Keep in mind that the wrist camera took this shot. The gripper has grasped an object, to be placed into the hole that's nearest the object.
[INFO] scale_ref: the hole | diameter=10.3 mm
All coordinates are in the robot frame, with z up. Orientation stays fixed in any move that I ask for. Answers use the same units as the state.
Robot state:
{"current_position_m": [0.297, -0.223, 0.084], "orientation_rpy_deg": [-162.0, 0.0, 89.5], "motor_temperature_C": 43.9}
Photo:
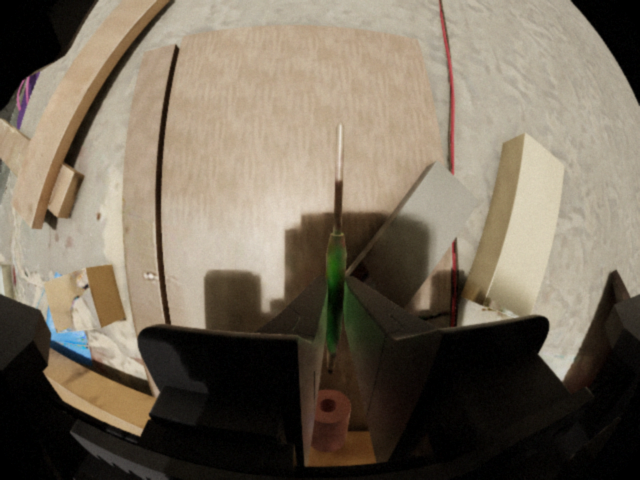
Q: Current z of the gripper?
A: 0.084

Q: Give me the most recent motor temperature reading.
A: 43.9 C
